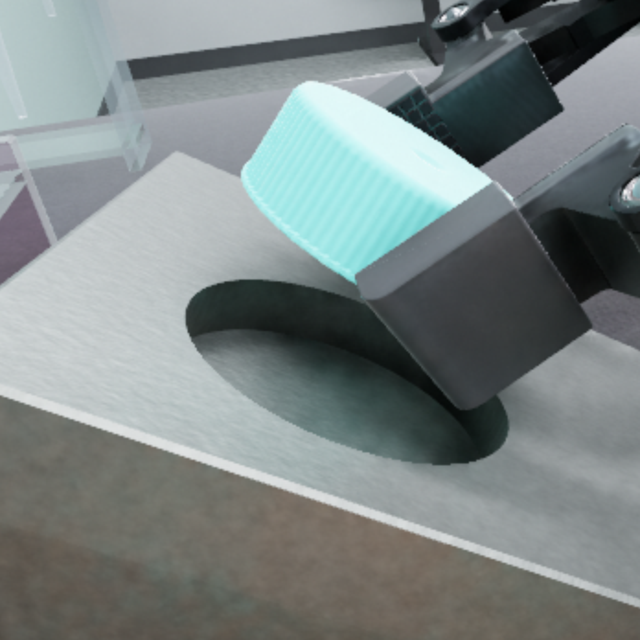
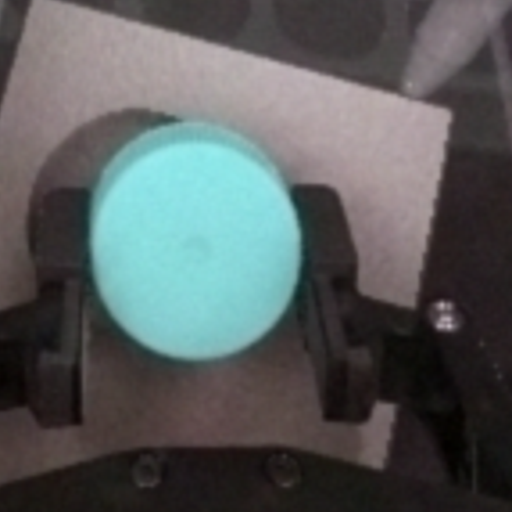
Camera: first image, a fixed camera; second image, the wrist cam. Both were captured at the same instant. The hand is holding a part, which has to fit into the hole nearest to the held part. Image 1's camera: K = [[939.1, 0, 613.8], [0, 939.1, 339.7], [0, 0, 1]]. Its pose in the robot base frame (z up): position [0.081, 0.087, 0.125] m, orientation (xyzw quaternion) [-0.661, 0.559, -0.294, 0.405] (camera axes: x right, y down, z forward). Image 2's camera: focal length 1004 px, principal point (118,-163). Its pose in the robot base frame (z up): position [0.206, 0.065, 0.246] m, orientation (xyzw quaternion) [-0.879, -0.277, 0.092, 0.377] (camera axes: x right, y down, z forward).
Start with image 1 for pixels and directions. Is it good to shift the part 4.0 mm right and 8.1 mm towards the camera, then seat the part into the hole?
Not yet. Tilt the part's back end 7.3° left, pivoting on its leading end. Then make that move, and guide it straight in.
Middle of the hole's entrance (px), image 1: (358,364)
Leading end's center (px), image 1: (375,245)
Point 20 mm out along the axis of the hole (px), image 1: (425,219)
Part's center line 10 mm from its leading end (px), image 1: (417,178)
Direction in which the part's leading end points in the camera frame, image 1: [-0.57, 0.79, 0.22]
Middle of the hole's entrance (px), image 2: (136,223)
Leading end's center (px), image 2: (190,227)
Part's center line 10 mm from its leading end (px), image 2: (195,245)
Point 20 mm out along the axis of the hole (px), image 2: (140,242)
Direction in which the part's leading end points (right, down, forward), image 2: [0.00, 0.09, 1.00]
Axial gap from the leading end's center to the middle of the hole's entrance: 12.2 mm
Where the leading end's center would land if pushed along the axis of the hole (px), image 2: (185,216)
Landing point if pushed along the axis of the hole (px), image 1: (338,327)
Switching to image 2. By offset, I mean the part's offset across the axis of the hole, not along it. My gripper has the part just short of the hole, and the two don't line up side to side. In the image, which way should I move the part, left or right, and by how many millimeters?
Left, 9.0 mm
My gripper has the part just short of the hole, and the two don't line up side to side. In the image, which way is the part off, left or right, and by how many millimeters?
Right, 9.0 mm
